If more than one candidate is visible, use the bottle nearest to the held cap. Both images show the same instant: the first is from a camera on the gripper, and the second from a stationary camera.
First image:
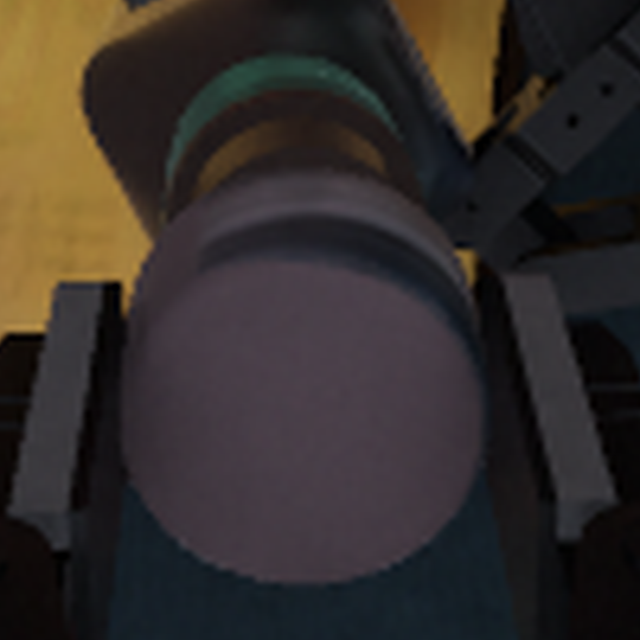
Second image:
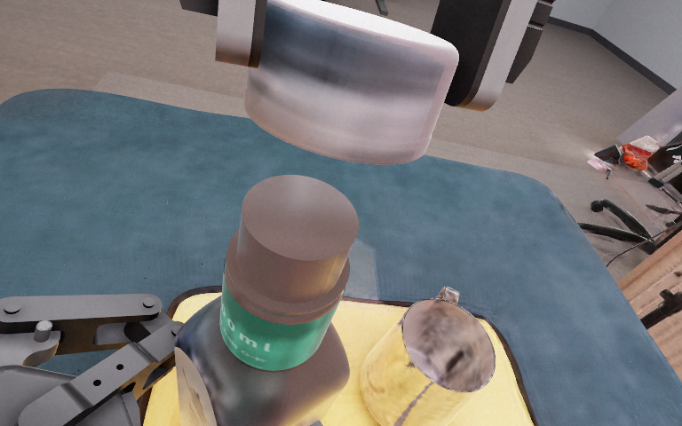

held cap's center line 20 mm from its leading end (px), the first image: [305, 426]
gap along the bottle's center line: 29.9 mm
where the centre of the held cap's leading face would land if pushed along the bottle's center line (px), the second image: [308, 218]

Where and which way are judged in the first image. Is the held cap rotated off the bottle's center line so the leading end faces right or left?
right

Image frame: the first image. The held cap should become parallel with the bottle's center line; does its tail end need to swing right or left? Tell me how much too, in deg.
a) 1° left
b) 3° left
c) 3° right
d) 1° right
c
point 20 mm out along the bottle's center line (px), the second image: [318, 153]
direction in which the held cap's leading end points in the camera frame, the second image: [-0.24, 0.82, 0.51]
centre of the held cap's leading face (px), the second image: [337, 122]
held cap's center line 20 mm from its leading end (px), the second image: [362, 21]

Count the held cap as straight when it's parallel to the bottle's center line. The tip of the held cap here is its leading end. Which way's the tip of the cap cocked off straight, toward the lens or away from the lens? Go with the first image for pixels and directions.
Toward

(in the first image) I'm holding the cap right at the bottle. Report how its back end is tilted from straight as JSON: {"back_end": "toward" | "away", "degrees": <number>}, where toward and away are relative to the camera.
{"back_end": "away", "degrees": 11}
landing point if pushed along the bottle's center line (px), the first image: [292, 252]
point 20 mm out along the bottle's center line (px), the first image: [311, 315]
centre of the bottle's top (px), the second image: [302, 212]
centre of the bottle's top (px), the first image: [304, 266]

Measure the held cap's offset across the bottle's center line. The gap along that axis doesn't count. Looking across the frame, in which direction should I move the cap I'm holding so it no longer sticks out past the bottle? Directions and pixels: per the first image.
To the right.

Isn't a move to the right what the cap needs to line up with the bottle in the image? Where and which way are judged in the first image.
Yes

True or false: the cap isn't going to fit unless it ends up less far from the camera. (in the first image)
False

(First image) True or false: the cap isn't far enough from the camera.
True
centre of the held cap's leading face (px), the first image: [301, 326]

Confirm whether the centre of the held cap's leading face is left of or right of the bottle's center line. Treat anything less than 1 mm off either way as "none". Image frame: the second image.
right

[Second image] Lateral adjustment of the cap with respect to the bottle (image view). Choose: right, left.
Left
